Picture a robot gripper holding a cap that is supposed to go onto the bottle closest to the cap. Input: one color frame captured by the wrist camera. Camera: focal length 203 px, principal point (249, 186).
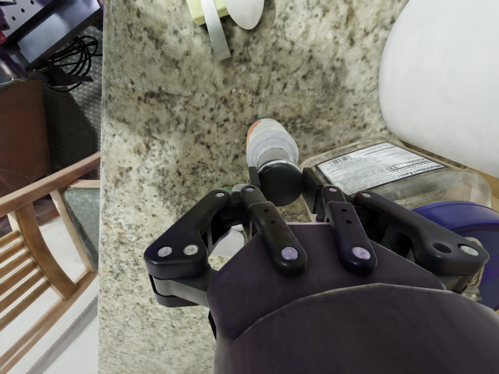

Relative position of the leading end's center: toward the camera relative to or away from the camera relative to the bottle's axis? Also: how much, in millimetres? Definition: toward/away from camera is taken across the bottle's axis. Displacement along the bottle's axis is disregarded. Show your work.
Leading end at (277, 179), bottle at (275, 165)
Gap along the axis ≈ 5.1 mm
Pushed straight on, it lands at (276, 176)
Its miss has a component of 10.9 px away from the camera
Scale that way ≈ 1.06 px/mm
Offset = 10.9 / 1.06 = 10.3 mm
So: away, 10.3 mm
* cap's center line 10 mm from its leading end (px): (278, 185)
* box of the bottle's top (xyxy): [256, 147, 294, 182]
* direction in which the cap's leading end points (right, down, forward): [-0.01, -0.52, 0.85]
